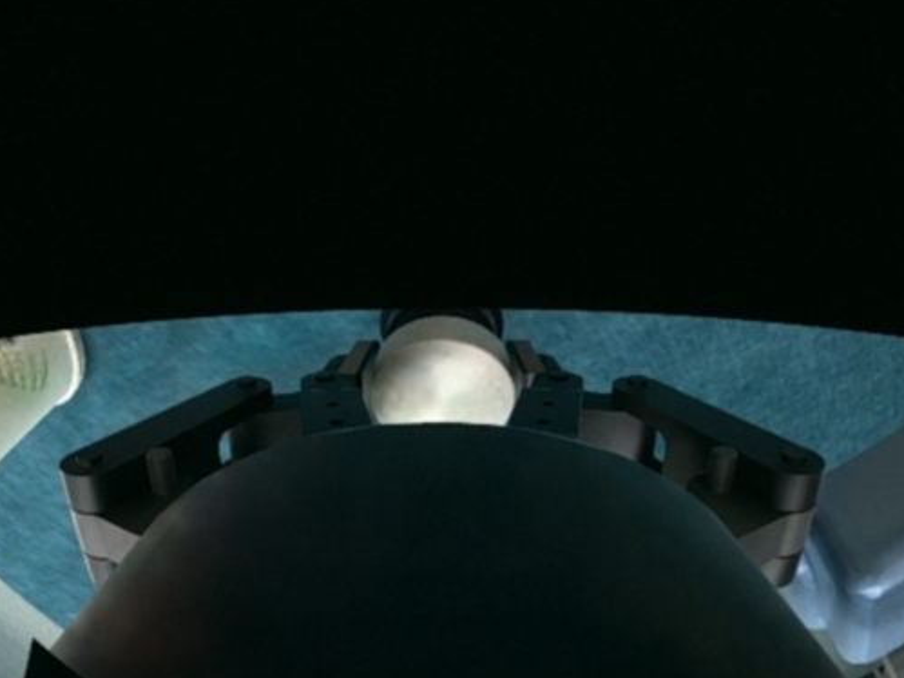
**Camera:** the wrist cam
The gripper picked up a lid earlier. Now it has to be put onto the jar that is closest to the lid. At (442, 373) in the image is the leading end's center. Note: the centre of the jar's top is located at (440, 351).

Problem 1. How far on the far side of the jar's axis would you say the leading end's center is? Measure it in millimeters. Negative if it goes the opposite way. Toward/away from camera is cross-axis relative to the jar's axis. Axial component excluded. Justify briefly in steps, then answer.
Leading end at (442, 373), jar at (440, 351)
Gap along the axis ≈ 8.8 mm
Pushed straight on, it lands at (442, 356)
Its miss has a component of 5.4 px away from the camera
Scale that way ≈ 2.72 px/mm
Offset = 5.4 / 2.72 = 2.0 mm
Answer: 2.0

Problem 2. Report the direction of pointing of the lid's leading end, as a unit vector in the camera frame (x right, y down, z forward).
[-0.02, -0.44, 0.90]

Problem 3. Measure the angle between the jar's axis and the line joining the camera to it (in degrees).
34

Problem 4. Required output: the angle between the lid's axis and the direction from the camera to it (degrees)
37

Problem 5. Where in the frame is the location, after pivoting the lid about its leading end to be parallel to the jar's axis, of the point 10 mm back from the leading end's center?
(442, 394)
